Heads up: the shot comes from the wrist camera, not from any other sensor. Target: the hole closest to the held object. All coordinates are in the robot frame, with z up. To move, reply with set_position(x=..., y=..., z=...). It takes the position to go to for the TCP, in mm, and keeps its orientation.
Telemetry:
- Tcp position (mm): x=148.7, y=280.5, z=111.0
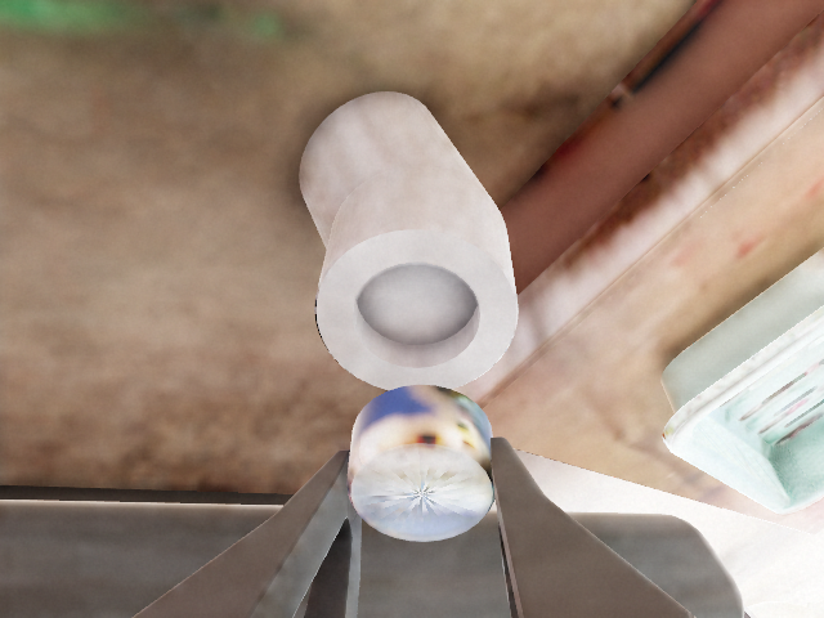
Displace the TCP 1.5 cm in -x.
set_position(x=133.7, y=280.5, z=111.0)
